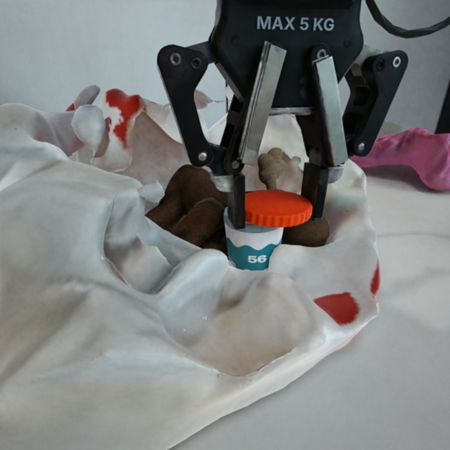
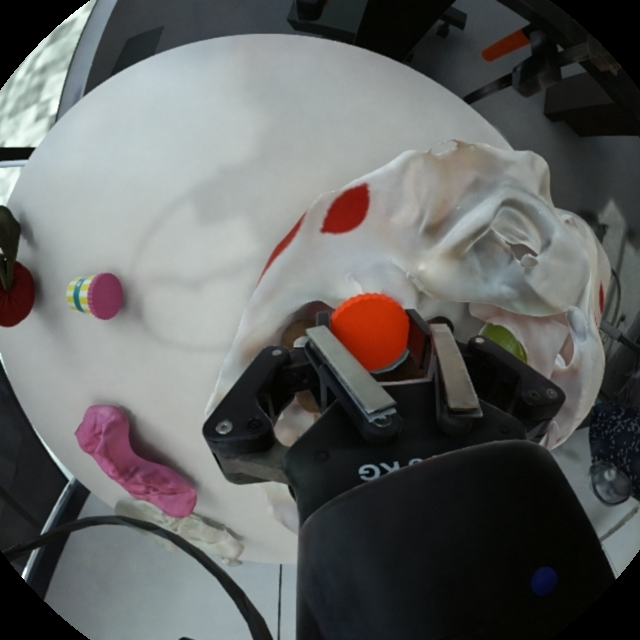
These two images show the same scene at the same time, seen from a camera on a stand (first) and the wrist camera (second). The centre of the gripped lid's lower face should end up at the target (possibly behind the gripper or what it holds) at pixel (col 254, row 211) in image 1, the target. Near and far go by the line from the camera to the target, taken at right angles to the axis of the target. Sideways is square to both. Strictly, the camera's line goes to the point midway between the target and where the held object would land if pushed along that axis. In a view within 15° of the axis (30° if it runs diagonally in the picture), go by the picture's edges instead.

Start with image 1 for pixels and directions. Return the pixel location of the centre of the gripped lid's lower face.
[273, 211]

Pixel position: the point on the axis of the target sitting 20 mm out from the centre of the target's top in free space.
[254, 185]

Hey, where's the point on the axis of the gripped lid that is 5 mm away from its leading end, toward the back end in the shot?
[273, 205]

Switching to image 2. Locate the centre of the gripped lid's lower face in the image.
[368, 331]

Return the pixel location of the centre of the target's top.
[380, 345]

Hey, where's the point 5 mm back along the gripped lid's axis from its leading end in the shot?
[369, 335]

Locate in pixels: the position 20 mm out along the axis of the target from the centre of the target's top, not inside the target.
[387, 362]

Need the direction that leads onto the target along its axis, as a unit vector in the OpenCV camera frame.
[-0.03, -0.42, 0.91]

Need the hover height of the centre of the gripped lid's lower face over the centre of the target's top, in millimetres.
4.2 mm

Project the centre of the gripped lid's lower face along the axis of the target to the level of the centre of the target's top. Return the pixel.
[367, 328]

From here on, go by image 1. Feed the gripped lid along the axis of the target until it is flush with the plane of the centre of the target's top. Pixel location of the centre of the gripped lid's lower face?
[272, 217]

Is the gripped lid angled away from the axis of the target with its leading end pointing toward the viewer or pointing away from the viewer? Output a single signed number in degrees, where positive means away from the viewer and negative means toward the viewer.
-1

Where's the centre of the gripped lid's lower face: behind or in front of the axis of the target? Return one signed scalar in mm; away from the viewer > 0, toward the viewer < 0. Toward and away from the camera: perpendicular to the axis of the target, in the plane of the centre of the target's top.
-9.4

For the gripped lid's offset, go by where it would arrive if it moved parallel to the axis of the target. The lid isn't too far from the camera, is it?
No, it isn't.

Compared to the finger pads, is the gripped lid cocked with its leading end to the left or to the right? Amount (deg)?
0 deg
